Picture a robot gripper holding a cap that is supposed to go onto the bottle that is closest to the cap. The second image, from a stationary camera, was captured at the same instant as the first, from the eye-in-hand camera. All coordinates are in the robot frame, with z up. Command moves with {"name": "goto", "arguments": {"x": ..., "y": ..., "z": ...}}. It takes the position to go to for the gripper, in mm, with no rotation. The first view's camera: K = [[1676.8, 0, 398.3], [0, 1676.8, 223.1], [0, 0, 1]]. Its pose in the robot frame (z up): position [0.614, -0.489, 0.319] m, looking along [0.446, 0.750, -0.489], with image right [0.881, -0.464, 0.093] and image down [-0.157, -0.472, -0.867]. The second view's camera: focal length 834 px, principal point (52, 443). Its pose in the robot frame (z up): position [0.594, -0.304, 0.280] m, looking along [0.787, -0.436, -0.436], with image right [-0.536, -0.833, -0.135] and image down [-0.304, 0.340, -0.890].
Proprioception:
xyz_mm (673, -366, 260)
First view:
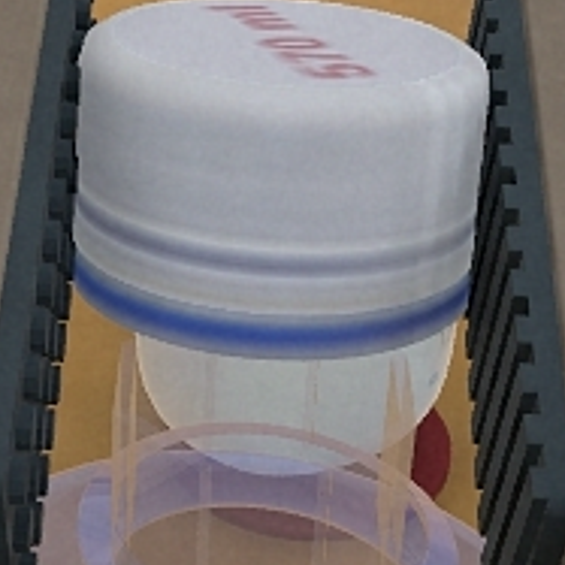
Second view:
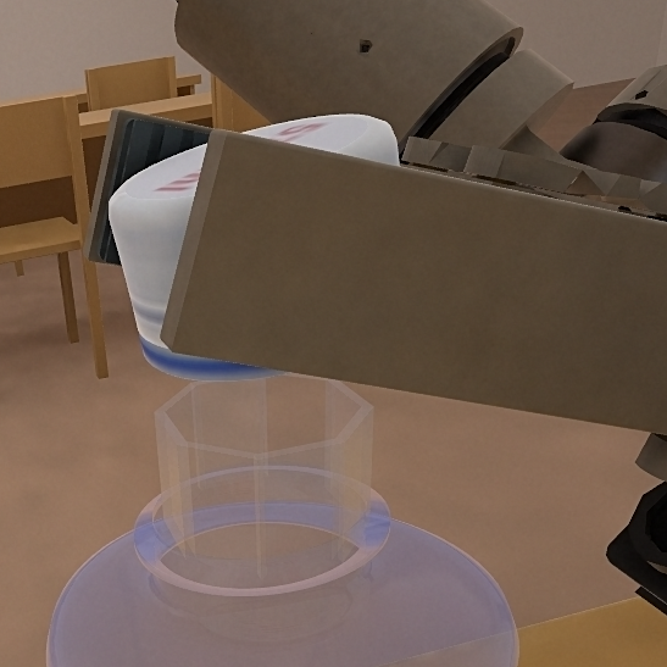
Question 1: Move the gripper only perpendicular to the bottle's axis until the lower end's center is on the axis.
{"name": "goto", "arguments": {"x": 674, "y": -364, "z": 260}}
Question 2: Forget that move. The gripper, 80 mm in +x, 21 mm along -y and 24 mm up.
{"name": "goto", "arguments": {"x": 753, "y": -387, "z": 284}}
